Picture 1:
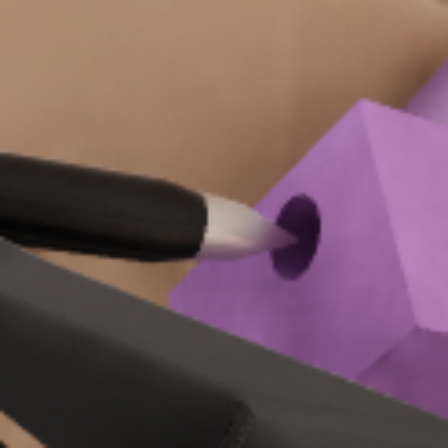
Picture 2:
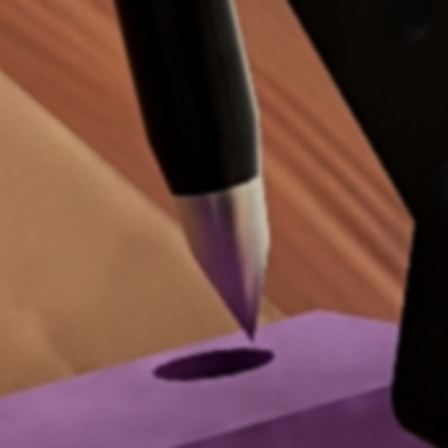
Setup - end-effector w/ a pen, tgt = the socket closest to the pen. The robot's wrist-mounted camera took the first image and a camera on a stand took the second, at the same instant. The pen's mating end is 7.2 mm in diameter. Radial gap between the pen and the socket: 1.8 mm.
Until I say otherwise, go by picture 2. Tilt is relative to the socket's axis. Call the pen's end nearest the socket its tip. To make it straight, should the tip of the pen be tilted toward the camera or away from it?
The tip should be tilted 4° toward the camera.
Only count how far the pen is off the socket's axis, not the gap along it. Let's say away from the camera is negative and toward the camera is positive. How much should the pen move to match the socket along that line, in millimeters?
-1.0 mm
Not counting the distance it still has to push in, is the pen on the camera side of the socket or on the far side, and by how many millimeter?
On the camera side, 1.0 mm.
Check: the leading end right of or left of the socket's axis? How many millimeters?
Right, 3.7 mm
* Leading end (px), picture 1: (300, 241)
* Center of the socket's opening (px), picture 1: (295, 237)
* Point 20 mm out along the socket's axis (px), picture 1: (158, 202)
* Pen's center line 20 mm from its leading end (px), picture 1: (153, 219)
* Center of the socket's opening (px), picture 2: (213, 364)
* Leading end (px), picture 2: (253, 343)
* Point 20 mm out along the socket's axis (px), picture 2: (177, 144)
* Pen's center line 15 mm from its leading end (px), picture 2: (214, 181)
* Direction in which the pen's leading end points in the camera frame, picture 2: [0.26, 0.94, 0.22]
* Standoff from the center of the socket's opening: 1.6 mm
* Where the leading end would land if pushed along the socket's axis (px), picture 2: (255, 360)
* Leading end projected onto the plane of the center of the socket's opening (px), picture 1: (310, 243)
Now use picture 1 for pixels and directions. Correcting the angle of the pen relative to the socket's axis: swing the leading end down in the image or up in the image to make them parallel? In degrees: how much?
Down, 5°
